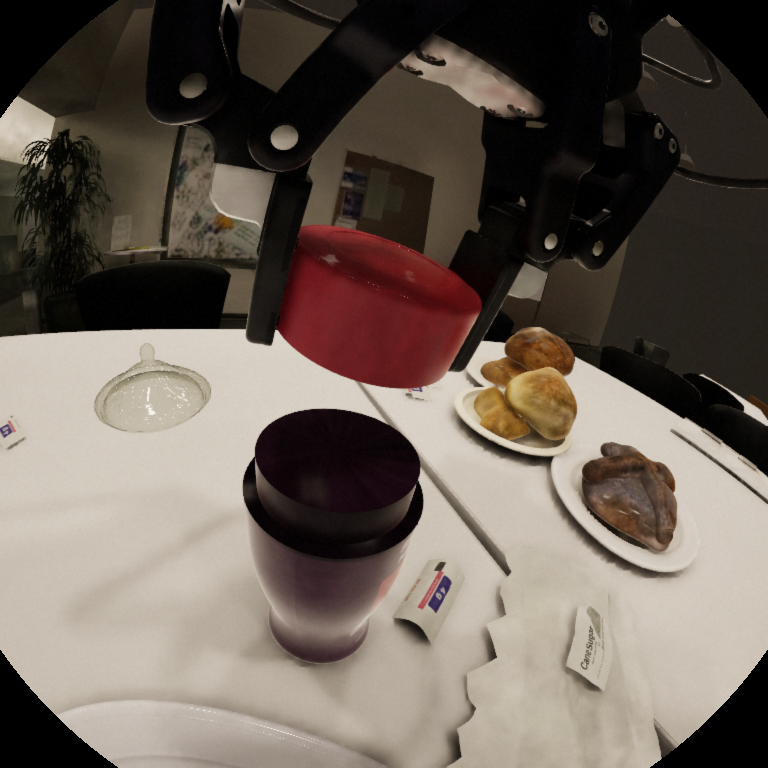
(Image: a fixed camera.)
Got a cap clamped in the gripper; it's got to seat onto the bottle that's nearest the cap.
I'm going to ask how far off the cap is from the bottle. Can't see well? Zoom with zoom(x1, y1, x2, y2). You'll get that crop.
zoom(80, 230, 500, 650)
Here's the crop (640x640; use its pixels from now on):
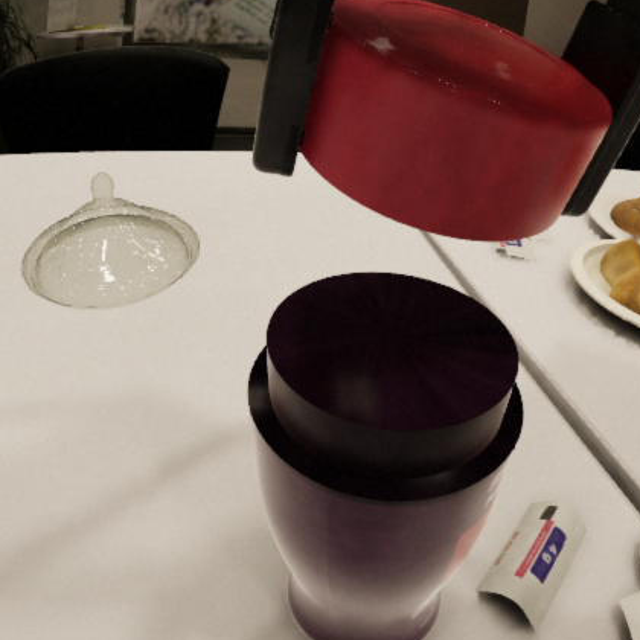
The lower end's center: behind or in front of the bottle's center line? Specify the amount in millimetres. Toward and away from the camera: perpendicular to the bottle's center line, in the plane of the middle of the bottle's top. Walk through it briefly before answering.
Lower end at [432, 148], bottle at [394, 335]
Gap along the axis ≈ 27.6 mm
Pushed straight on, it lands at [410, 284]
Its miss has a component of 53.4 px away from the viewer
Scale that way ≈ 3.04 px/mm
Offset = 53.4 / 3.04 = 17.6 mm
Answer: behind, 17.6 mm
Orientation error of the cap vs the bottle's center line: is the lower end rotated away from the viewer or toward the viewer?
away
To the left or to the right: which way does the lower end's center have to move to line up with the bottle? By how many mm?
left, 1.4 mm
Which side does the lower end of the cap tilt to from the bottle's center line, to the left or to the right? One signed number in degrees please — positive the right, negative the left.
-10
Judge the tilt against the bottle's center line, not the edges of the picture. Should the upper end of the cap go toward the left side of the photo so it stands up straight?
Yes
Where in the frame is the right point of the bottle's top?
[519, 352]
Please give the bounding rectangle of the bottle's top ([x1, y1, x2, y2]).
[264, 271, 519, 431]
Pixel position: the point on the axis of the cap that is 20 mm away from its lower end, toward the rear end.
[474, 43]
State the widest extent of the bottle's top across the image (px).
257 px
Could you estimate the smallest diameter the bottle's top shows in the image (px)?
157 px
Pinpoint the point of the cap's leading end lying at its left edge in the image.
[297, 105]
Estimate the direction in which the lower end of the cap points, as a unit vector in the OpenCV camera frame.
[-0.35, 0.75, 0.56]
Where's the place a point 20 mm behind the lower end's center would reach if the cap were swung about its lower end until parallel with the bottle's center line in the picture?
[453, 34]
